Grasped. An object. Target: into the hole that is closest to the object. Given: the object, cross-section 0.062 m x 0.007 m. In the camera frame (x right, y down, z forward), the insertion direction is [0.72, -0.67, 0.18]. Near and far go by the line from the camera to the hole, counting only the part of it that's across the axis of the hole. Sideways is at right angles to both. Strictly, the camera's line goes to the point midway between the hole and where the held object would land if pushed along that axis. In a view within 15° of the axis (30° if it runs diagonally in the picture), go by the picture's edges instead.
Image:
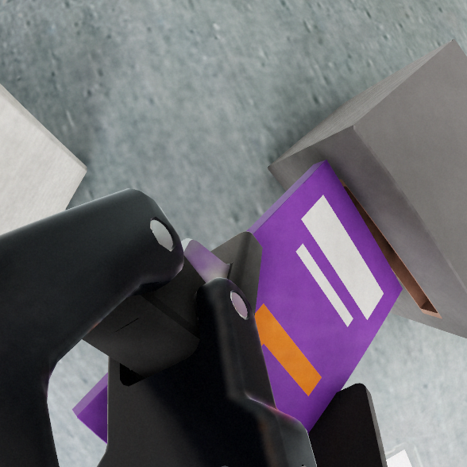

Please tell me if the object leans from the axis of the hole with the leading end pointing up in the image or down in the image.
up
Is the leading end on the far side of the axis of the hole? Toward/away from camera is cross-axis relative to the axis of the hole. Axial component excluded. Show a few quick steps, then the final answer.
Leading end at (362, 229), hole at (388, 253)
Gap along the axis ≈ 4.1 mm
Pushed straight in, it lands at (369, 222)
Its miss has a component of 8.6 px towards the camera
Scale that way ≈ 0.95 px/mm
Offset = 8.6 / 0.95 = 9.1 mm
Answer: no
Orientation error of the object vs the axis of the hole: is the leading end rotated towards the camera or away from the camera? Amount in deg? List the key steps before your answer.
If it were straight, the object would be seen about 69° from end-on
It's seen about 49° from end-on
Its tail end leans 69 - 49 = 20° towards the camera, so its leading end points away from the camera
Answer: 20 degrees away
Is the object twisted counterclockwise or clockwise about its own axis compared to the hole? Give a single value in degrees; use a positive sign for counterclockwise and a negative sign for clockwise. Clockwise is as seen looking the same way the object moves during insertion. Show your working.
Across its leading end, its midline runs from (320, 161) to (396, 289)
Matched to the hole, that would run from (312, 165) to (404, 288)
So it's rolled about 7° clockwise
Answer: -7
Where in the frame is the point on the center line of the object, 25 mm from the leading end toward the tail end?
(329, 273)
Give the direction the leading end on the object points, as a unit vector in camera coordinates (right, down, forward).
[0.58, -0.62, 0.53]
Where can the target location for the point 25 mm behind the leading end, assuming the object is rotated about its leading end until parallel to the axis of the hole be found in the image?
(316, 275)
